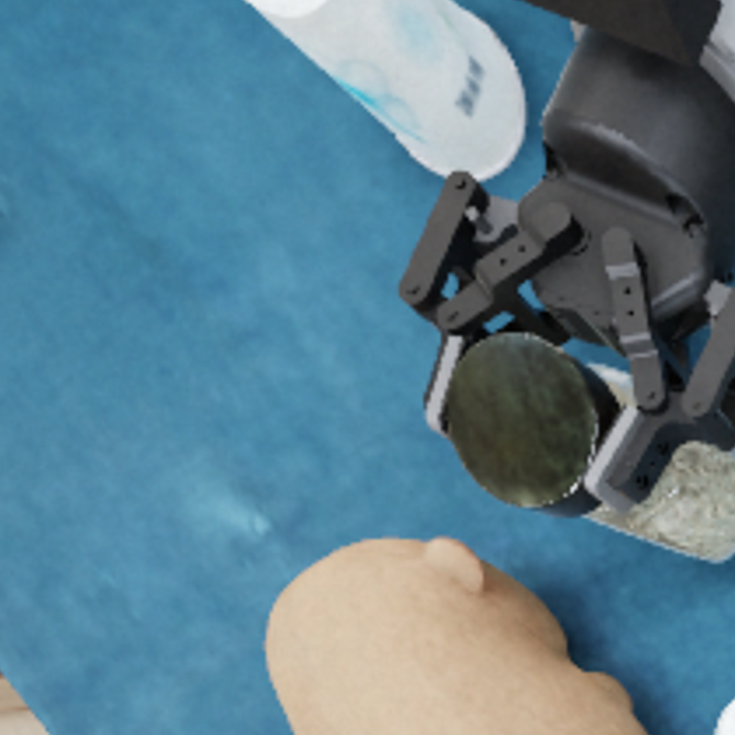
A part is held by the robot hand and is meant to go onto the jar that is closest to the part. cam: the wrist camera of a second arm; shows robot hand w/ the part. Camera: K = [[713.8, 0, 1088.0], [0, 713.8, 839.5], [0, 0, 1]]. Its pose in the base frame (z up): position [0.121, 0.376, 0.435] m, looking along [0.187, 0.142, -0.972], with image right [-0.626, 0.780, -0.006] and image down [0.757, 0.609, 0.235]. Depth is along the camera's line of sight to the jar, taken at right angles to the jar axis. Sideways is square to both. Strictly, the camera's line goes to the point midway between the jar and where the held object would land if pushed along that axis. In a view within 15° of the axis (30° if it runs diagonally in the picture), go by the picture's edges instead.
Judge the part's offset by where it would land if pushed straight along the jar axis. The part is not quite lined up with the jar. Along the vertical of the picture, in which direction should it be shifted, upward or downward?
Upward
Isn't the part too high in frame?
No
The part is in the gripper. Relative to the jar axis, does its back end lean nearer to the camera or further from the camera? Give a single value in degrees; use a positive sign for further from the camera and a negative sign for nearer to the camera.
5.4
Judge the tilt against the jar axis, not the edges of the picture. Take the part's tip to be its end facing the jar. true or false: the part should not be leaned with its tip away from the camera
false
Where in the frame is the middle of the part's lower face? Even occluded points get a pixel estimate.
(556, 437)
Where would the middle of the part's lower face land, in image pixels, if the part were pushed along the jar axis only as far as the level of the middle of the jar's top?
(571, 443)
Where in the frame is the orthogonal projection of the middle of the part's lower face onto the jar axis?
(568, 434)
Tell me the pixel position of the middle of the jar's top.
(583, 441)
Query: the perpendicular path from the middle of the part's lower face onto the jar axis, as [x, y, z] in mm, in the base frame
[-4.1, 3.6, 0.0]
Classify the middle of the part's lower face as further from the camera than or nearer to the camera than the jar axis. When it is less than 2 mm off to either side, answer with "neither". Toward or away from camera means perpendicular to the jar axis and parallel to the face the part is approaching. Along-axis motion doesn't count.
further
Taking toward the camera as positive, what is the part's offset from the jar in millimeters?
-4.6 mm
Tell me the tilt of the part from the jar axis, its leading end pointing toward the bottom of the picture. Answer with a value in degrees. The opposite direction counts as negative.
0.4
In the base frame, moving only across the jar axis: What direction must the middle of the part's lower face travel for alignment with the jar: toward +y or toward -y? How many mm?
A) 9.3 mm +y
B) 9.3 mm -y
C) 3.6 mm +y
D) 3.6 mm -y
C
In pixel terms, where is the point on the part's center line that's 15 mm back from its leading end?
(525, 423)
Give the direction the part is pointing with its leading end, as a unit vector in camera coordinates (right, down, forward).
[0.09, -0.19, 0.98]
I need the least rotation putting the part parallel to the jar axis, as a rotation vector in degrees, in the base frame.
[-5, -1, 0]
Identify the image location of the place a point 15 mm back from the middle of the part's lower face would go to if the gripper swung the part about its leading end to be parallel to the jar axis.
(528, 425)
